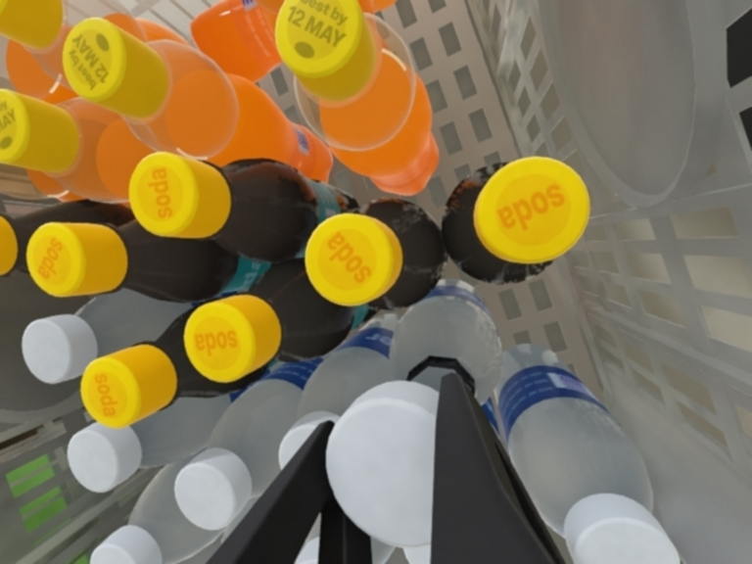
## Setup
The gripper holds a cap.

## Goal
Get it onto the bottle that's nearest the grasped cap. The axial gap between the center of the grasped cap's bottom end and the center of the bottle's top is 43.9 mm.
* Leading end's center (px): [407, 446]
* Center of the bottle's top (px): [439, 396]
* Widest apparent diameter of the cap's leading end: 141 px
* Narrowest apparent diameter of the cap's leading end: 119 px
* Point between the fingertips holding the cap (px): [397, 414]
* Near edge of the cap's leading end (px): [419, 382]
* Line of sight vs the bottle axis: 24 degrees
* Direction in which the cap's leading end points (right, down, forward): [0.32, -0.04, 0.95]
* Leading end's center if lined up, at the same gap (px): [428, 478]
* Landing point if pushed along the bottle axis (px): [425, 375]
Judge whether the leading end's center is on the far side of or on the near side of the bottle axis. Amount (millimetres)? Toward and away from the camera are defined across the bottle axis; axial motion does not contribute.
Near side, 6 mm
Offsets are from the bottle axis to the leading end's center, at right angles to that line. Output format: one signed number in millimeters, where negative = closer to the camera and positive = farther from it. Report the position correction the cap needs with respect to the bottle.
6
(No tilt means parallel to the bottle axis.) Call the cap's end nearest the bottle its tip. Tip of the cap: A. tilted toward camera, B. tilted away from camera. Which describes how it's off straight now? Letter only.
B
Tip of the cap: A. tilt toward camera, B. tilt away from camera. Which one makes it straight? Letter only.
A
